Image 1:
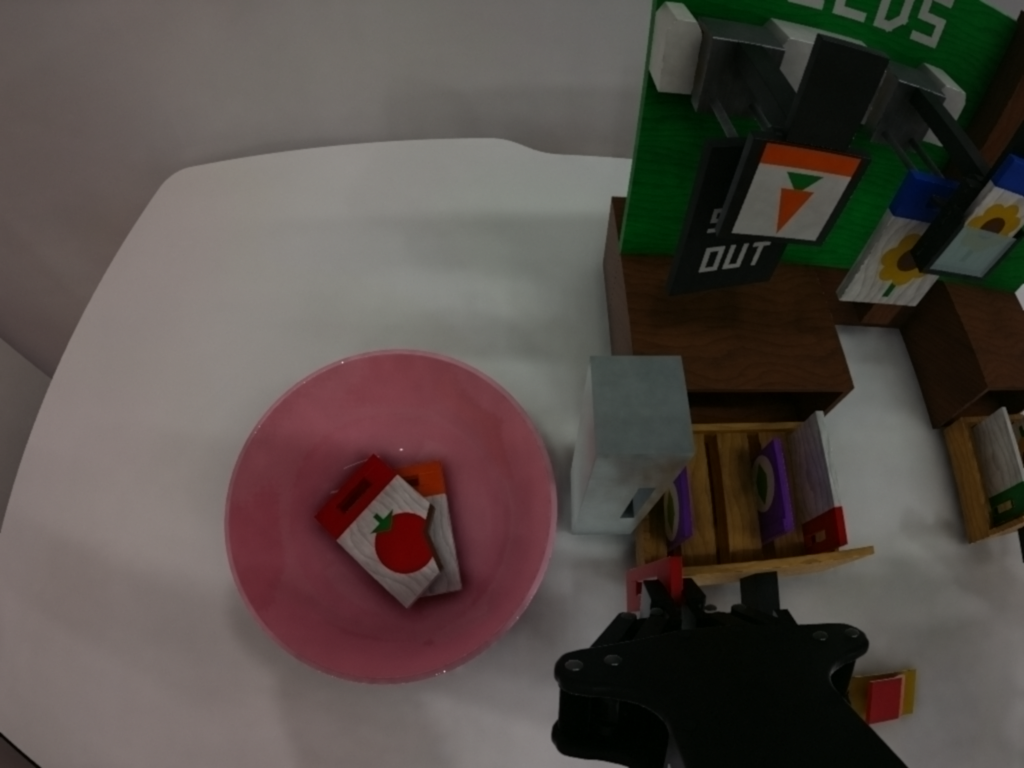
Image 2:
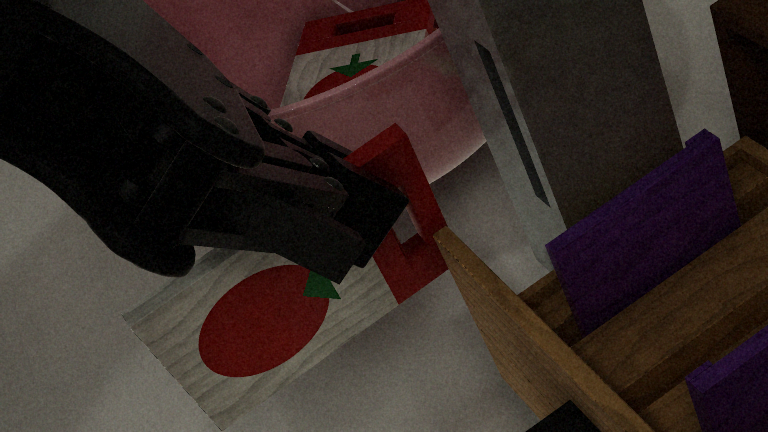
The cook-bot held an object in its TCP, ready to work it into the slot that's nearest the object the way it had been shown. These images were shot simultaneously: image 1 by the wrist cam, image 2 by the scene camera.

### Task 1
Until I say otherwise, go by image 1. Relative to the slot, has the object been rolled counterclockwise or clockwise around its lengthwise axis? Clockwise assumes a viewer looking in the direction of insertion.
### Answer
Clockwise
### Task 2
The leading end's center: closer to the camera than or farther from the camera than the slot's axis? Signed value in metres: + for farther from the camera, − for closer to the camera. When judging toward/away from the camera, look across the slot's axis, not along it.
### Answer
-0.0004
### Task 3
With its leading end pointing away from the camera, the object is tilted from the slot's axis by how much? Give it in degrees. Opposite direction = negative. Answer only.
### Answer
-1
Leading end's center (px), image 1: [651, 564]
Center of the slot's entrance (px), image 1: [636, 504]
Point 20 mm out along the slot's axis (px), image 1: [638, 551]
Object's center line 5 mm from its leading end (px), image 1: [651, 576]
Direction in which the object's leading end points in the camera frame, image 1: [0.03, -0.89, 0.45]
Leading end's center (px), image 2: [431, 194]
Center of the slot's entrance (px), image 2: [514, 127]
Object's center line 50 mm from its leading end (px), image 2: [249, 323]
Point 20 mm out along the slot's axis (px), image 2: [444, 175]
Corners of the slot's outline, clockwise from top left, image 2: [473, 39], [489, 50], [551, 208], [535, 195]
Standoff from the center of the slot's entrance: 0.0260 m
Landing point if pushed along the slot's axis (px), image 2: [523, 132]
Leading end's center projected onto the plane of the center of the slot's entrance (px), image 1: [647, 503]
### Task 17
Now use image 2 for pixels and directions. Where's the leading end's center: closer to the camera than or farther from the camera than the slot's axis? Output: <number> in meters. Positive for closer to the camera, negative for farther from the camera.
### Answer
+0.0045
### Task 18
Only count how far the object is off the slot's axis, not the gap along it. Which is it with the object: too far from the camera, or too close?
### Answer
Too close to the camera, 4.5 mm.
